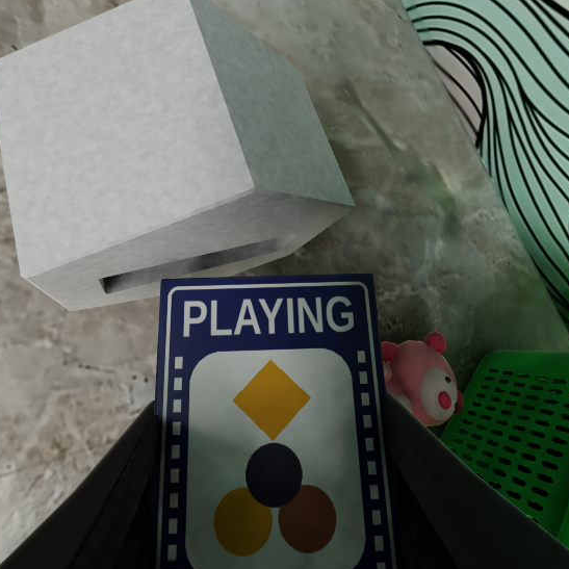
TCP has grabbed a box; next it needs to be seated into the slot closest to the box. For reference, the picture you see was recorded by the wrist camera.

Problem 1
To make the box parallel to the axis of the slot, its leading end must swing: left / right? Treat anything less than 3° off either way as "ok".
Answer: Left
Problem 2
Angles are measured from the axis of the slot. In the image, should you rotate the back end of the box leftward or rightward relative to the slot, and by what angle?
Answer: Rightward, 17°
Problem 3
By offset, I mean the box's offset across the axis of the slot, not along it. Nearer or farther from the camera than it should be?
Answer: nearer
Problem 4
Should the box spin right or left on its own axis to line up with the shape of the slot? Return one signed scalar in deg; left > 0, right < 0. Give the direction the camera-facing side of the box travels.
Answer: -20
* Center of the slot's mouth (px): (207, 261)
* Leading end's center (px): (267, 279)
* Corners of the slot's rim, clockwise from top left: (97, 279), (303, 231), (279, 250), (105, 294)
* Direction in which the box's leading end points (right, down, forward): [-0.03, -0.97, 0.25]
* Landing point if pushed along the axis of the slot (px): (255, 244)
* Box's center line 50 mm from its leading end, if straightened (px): (324, 450)
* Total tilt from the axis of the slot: 17°
